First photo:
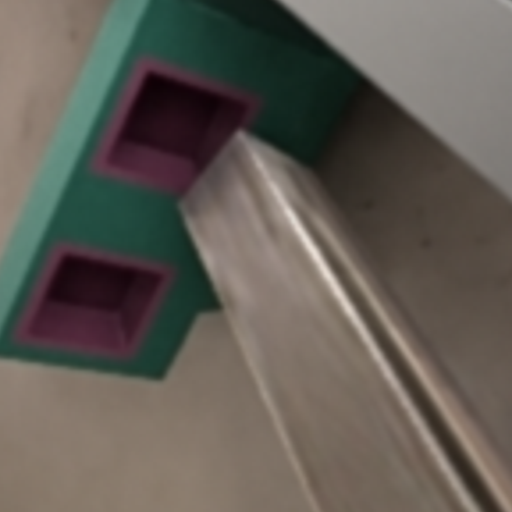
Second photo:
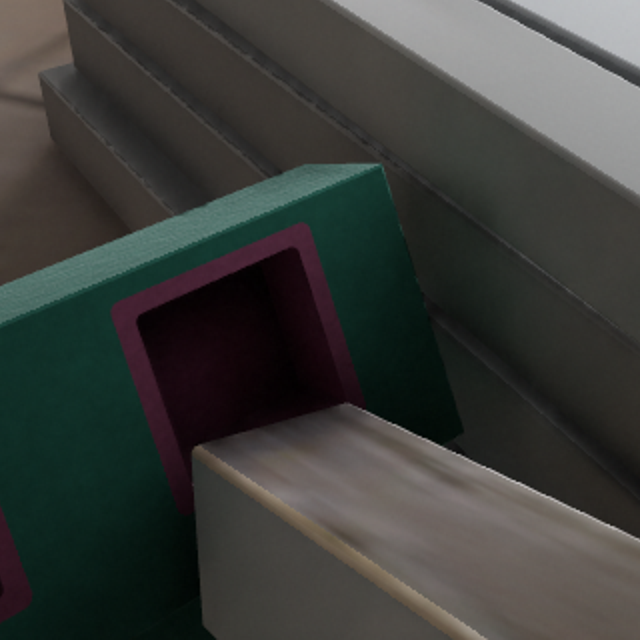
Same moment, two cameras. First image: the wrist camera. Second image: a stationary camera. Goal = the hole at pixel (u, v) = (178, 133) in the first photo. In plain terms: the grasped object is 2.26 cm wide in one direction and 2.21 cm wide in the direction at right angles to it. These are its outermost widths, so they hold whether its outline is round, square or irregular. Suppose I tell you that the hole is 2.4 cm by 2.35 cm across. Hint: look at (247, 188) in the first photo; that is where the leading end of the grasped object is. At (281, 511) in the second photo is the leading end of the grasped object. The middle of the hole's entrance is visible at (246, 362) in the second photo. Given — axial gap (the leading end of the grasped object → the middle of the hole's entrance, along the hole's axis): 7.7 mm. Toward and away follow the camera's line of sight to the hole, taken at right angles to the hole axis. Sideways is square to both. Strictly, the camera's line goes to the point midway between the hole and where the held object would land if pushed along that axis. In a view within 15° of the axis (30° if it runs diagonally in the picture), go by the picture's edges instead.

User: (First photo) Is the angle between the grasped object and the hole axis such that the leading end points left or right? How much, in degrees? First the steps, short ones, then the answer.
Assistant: Leading end at (247, 188)
50 mm back along its center line: (330, 335)
If it were straight, that would be at (317, 331)
The difference has a component of 11.1 px right
At about 5.67 px/mm, that's 11.1 / 5.67 = 2.0 mm
Its back end leans asin(2.0 / 50) = 2° that way, so its leading end points left
Final answer: left, 2°

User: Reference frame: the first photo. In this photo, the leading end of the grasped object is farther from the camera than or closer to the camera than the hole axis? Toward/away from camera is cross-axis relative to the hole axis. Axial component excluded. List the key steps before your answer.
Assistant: The first photo: leading end at (247, 188), hole at (178, 133)
The second photo: leading end at (281, 511), hole at (246, 362)
Let g be the gap along the axis, d the offset away from the first photo's camera, and s the offset to the right in the first photo
s ≈ 8.8 mm
In the first photo it looks 16.8 mm out along the axis: 0.49 g + 0.87 d - 0.04 s = 16.8
In the second photo it looks 15.5 mm across the axis (down is positive): 1.0 d + 0.03 s = 15.5
Solving: g = 8.0 mm, d = 15.2 mm
Final answer: farther

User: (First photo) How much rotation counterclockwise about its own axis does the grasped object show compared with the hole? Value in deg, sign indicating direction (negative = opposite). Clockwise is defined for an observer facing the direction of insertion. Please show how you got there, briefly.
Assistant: Across its leading end, its midline runs from (216, 225) to (278, 150)
Matched to the hole, that would run from (226, 228) to (268, 146)
So it's rolled about 13° clockwise
Final answer: -13

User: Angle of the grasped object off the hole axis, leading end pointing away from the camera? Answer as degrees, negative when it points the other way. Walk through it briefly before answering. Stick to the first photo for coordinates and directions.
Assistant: Leading end at (247, 188)
50 mm back along its center line: (330, 335)
If it were straight, that would be at (317, 331)
The difference has a component of 9.9 px farther from the camera
At about 4.03 px/mm, that's 9.9 / 4.03 = 2.5 mm
Its back end leans asin(2.5 / 50) = 3° that way, so its leading end points closer to the camera
Final answer: -3

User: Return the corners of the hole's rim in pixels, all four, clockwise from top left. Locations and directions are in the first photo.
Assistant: (147, 69), (249, 104), (205, 192), (103, 164)

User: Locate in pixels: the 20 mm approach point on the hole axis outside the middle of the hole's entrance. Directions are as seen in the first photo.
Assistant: (196, 179)

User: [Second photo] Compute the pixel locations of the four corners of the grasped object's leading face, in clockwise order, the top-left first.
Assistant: (190, 447), (352, 401), (362, 569), (203, 631)

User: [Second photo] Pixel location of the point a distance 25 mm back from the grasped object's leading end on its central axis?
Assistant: (382, 581)

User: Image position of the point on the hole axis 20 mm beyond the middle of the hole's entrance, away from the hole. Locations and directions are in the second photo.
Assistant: (315, 386)

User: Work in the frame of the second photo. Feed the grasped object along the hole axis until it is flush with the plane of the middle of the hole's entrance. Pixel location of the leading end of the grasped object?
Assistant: (255, 496)

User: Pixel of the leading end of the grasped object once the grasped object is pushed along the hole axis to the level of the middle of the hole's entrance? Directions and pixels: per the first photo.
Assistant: (238, 171)

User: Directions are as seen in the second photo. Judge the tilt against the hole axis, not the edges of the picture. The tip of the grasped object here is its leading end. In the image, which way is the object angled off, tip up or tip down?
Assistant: Tip up
